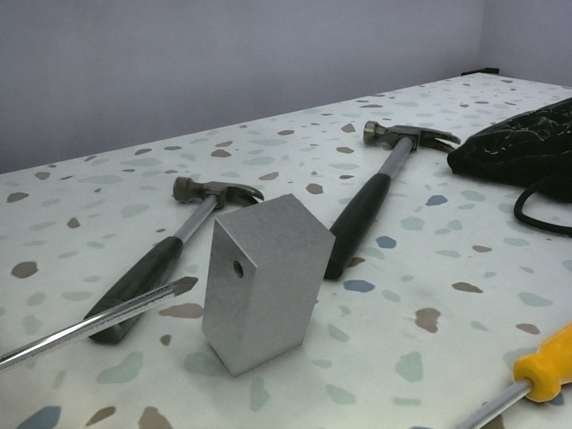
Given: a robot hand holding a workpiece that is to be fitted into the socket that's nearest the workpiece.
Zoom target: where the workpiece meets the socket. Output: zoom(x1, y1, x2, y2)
zoom(90, 180, 280, 370)
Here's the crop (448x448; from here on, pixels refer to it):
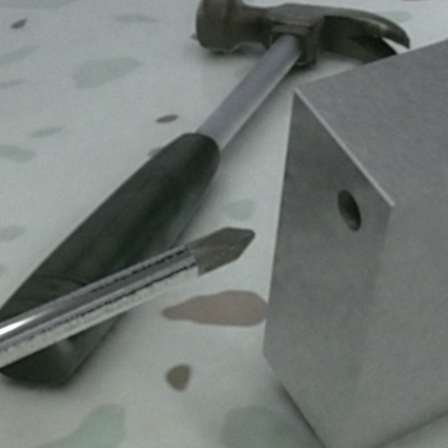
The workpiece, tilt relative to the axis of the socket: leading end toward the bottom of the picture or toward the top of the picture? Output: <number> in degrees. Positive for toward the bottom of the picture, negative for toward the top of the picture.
-3
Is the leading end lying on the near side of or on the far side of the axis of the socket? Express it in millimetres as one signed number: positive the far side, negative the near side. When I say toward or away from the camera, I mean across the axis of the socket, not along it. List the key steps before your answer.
Leading end at (253, 233), socket at (349, 210)
Gap along the axis ≈ 16.9 mm
Pushed straight in, it lands at (356, 195)
Its miss has a component of 12.0 px to the near side
Scale that way ≈ 3.05 px/mm
Offset = 12.0 / 3.05 = 3.9 mm
Final answer: -3.9
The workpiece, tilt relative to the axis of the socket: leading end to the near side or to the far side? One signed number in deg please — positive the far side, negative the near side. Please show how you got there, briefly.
Leading end at (253, 233)
30 mm back along its center line: (52, 321)
If it were straight, that would be at (42, 312)
The difference has a component of 5.2 px to the near side
At about 1.9 px/mm, that's 5.2 / 1.9 = 2.7 mm
Its tail end leans asin(2.7 / 30) = 5° that way, so its leading end points to the far side
Final answer: 5
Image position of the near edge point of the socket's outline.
(358, 207)
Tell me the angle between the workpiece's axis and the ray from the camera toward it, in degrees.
63 degrees
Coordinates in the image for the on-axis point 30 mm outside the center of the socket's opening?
(161, 281)
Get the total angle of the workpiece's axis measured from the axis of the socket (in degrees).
6 degrees
